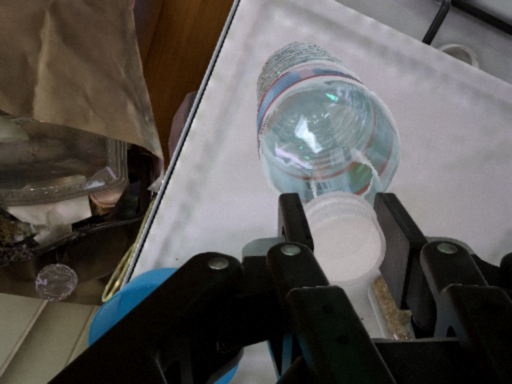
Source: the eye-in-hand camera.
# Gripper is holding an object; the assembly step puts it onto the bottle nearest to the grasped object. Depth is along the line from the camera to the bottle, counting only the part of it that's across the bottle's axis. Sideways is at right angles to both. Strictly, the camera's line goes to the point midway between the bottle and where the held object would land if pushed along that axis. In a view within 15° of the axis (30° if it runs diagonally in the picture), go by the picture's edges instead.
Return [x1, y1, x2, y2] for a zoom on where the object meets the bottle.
[220, 100, 430, 310]
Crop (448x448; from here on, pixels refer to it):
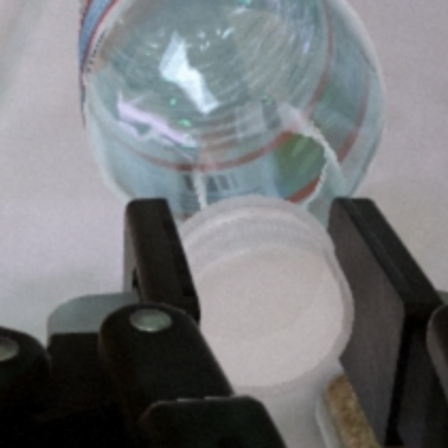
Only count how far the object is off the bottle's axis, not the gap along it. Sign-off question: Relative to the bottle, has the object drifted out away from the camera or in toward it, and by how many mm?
Out away from the camera, 2.9 mm
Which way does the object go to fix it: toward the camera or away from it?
Toward the camera, 2.9 mm.
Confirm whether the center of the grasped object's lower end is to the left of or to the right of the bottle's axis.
left
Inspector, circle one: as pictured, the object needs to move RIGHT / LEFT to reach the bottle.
Right
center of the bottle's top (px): (275, 199)
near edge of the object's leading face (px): (215, 201)
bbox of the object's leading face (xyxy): [157, 194, 336, 352]
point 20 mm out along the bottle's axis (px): (299, 250)
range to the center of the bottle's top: 18.5 cm
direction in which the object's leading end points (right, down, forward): [-0.02, -0.42, 0.91]
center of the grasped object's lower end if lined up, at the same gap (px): (295, 240)
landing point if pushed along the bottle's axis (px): (231, 233)
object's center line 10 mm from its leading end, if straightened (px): (257, 306)
